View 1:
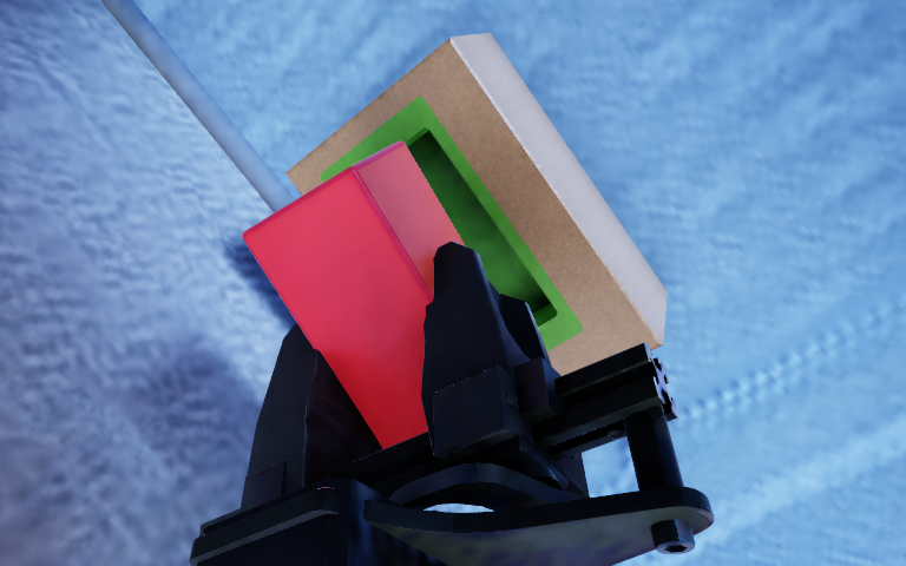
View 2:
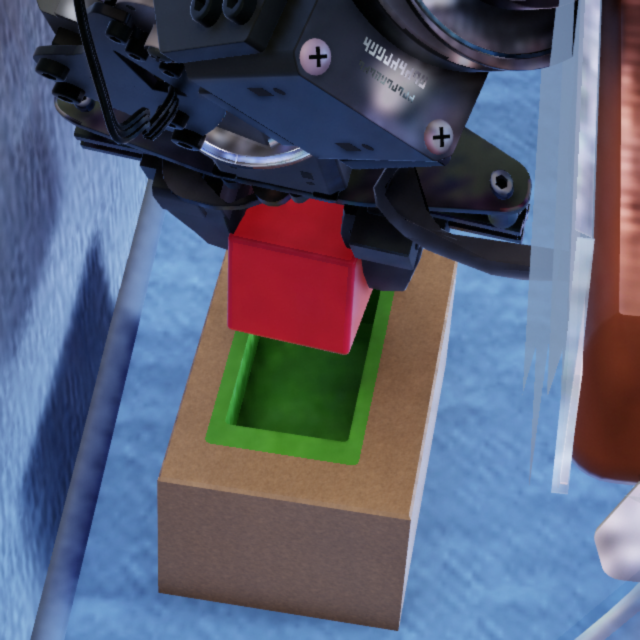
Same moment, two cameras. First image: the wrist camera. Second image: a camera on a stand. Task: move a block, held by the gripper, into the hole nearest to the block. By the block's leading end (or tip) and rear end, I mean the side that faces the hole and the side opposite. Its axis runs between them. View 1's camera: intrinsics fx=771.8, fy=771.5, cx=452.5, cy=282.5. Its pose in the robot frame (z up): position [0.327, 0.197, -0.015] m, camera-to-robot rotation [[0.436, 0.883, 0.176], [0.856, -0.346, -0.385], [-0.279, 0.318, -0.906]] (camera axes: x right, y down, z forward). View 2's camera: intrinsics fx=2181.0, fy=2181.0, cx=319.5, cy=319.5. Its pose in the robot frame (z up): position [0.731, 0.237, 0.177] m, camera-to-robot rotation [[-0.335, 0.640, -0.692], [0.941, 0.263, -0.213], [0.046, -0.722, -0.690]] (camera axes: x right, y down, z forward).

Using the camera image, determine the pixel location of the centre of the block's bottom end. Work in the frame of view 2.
[320, 259]
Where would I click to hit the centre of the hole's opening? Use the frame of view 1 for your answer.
[449, 251]
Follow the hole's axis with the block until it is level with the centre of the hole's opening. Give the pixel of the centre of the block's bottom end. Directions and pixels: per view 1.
[454, 246]
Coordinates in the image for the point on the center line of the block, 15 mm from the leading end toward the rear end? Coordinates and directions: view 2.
[322, 213]
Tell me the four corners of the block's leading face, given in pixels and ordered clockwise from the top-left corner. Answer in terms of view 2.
[295, 169], [409, 193], [348, 357], [225, 330]
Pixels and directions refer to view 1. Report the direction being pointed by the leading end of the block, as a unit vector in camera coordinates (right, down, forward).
[0.27, -0.34, 0.90]
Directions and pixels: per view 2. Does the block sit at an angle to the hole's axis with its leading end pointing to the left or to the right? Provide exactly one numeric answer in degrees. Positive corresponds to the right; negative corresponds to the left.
0
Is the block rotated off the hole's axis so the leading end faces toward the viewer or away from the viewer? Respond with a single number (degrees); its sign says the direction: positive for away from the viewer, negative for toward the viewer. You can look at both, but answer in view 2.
1
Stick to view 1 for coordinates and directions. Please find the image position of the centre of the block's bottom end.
[419, 281]
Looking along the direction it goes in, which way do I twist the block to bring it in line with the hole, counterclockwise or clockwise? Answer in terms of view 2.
Twist it 6° counterclockwise.
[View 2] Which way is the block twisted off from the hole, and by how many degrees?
Clockwise, 6°
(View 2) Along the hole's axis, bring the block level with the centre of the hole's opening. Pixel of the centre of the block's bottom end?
[315, 347]
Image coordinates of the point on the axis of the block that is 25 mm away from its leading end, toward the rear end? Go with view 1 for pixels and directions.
[382, 322]
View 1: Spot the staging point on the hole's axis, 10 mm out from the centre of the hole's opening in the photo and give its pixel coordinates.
[438, 262]
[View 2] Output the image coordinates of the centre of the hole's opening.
[307, 347]
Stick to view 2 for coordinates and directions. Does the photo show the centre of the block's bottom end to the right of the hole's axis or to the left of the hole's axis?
right
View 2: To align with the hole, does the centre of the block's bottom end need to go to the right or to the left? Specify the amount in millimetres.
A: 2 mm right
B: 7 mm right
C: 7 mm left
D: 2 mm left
D
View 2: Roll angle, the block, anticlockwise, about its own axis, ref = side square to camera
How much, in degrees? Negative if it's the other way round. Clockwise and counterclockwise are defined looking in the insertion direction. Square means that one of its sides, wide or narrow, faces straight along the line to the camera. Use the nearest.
-13
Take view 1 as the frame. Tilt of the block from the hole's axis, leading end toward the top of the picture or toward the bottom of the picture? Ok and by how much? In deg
up, 1°
